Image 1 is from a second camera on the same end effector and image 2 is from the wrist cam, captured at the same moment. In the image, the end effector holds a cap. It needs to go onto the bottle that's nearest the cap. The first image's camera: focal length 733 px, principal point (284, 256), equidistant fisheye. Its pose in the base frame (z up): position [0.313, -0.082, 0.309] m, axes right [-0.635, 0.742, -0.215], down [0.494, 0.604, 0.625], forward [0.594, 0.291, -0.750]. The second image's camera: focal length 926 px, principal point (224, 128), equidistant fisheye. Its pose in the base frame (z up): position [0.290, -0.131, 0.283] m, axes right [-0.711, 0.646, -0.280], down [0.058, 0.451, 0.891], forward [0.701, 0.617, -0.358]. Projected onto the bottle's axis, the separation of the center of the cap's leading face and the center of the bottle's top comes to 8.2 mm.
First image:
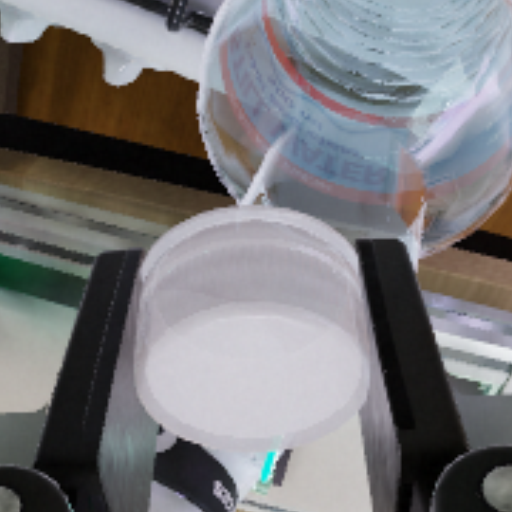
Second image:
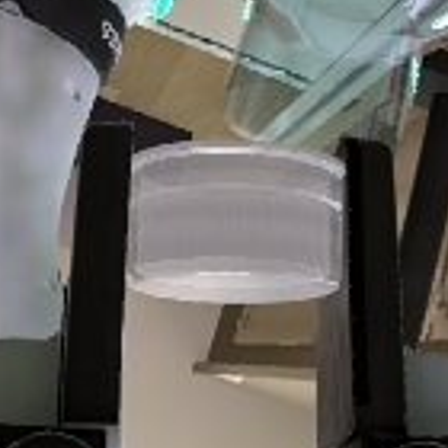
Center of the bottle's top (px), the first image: (323, 256)
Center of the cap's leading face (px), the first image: (251, 295)
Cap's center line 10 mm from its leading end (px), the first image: (253, 357)
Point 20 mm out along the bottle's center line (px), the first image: (291, 370)
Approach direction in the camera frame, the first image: [0.22, -0.63, 0.75]
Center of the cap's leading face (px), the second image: (235, 172)
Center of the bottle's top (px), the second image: (309, 130)
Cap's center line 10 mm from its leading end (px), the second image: (233, 250)
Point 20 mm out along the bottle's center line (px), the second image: (268, 276)
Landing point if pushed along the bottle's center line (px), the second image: (252, 114)
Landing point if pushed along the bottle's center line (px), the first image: (267, 254)
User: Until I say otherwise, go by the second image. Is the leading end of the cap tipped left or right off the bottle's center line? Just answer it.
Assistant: Left
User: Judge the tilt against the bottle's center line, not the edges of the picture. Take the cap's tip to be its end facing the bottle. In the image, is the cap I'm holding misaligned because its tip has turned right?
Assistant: No
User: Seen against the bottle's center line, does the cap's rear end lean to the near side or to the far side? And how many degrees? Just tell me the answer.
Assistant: 3° to the far side
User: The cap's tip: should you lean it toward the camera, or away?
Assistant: away
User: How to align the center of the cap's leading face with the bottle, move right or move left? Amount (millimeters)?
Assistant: 7.6 mm right
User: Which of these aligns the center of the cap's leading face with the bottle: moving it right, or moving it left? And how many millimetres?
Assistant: 7.6 mm right
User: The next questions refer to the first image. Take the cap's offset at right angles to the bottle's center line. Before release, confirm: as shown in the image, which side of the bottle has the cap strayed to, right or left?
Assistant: Left
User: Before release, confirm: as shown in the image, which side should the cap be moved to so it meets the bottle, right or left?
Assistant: Right
